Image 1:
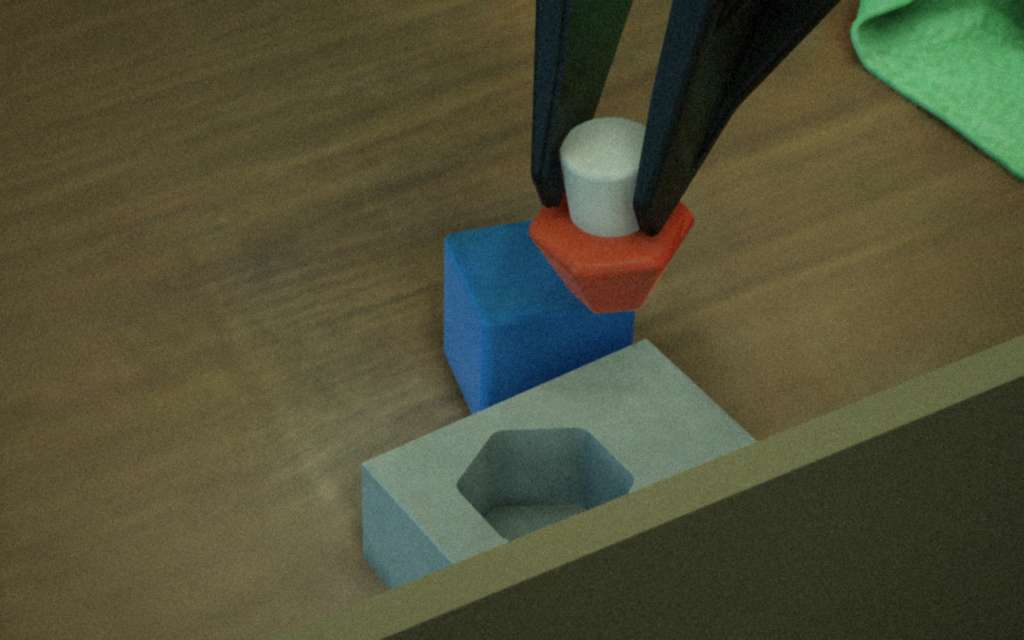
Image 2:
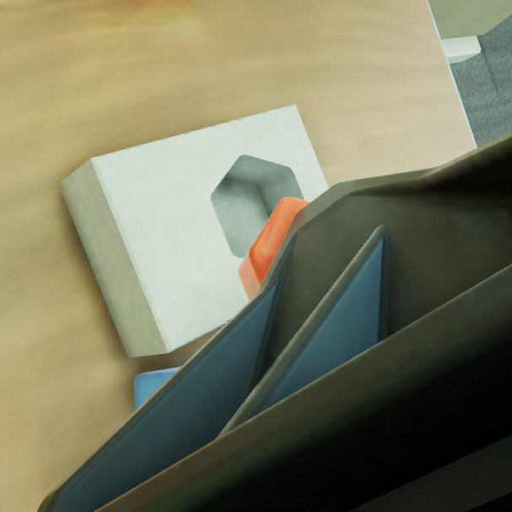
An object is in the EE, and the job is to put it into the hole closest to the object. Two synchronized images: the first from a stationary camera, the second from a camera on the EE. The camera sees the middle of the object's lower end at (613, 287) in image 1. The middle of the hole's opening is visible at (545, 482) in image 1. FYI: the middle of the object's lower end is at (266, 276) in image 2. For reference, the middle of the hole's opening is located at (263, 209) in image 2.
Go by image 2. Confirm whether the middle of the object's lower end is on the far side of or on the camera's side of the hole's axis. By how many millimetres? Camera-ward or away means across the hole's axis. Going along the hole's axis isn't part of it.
Camera's side, 22.1 mm

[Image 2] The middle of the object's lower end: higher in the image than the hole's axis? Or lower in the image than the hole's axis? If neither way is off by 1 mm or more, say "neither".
Lower

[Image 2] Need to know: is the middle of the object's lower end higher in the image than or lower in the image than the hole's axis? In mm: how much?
Lower, 15.3 mm

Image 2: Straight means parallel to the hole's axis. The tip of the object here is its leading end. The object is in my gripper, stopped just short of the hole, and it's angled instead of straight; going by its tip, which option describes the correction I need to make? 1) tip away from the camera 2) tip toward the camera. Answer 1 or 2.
1

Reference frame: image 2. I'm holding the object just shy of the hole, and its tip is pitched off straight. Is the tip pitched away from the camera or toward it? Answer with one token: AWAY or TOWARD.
TOWARD
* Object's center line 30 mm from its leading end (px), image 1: (609, 155)
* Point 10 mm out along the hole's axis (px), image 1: (547, 441)
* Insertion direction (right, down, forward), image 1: [-0.02, 0.76, 0.65]
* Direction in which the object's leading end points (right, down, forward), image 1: [0.05, 0.74, 0.67]
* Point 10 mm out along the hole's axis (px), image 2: (285, 201)
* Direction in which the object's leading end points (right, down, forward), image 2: [-0.67, 0.24, 0.70]
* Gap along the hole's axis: 24.9 mm
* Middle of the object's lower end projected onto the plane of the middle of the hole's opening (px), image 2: (211, 290)
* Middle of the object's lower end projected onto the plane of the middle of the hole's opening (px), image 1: (607, 392)

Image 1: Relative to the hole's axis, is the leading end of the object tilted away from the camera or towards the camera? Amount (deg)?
Away, 2°

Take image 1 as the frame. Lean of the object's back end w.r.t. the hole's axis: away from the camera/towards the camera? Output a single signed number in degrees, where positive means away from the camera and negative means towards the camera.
-2

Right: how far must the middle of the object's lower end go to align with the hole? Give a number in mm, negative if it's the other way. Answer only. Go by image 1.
-10.2

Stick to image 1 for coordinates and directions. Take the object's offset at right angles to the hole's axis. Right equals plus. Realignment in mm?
-10.2 mm
